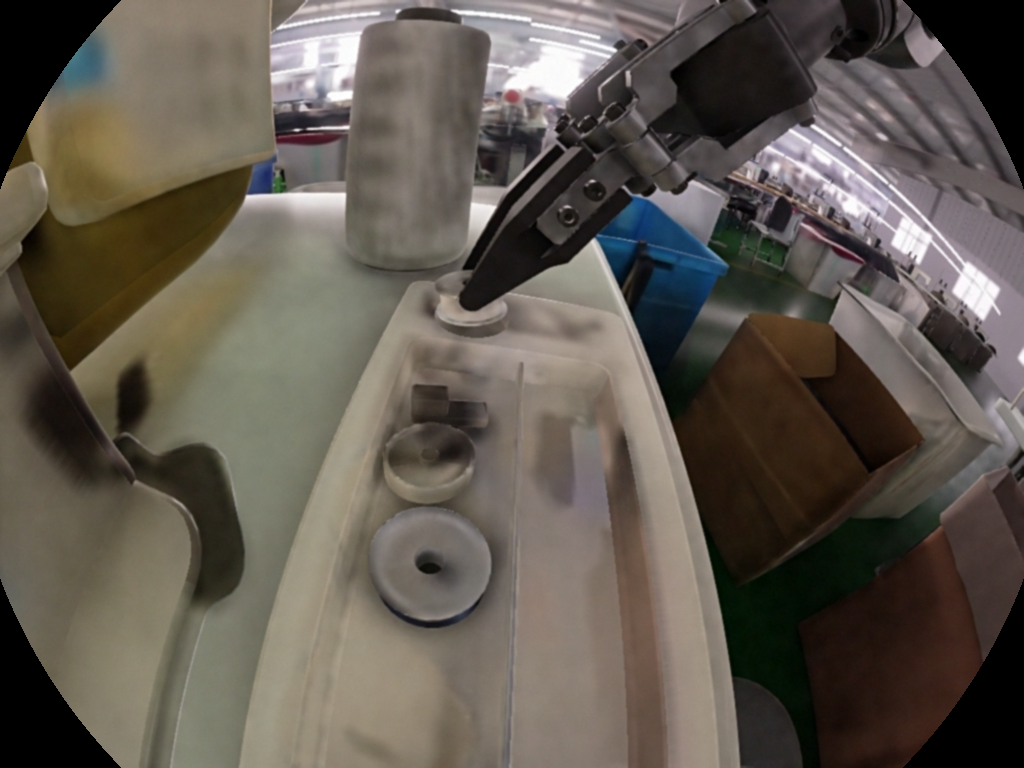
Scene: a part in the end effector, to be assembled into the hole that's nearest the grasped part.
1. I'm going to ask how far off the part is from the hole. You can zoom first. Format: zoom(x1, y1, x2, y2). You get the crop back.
zoom(400, 240, 540, 380)
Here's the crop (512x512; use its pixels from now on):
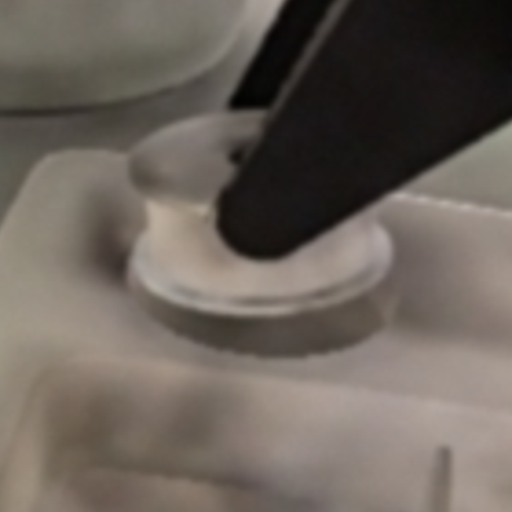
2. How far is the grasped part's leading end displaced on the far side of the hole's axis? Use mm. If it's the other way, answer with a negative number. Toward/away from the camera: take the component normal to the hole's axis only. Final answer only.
-2
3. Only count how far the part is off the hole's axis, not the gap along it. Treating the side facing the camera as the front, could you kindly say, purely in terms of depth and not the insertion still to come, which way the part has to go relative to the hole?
Toward the back
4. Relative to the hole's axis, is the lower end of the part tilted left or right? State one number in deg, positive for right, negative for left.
+8
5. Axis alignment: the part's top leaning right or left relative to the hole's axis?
Left
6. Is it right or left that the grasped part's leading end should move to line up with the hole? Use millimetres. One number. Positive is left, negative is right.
0
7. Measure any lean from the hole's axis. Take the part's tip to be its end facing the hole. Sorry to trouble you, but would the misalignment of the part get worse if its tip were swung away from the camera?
No
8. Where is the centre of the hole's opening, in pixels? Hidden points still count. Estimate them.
(263, 278)
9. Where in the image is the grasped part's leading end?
(262, 255)
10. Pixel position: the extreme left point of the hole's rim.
(126, 262)
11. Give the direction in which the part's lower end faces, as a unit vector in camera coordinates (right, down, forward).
[-0.03, 0.80, 0.60]
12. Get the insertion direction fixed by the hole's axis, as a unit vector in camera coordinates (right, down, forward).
[-0.17, 0.73, 0.66]
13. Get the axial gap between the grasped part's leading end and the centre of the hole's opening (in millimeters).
4 mm
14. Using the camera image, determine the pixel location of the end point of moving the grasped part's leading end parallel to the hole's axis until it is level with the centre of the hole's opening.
(258, 286)
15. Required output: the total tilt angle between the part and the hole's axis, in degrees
9°
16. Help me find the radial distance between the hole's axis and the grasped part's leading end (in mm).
2 mm
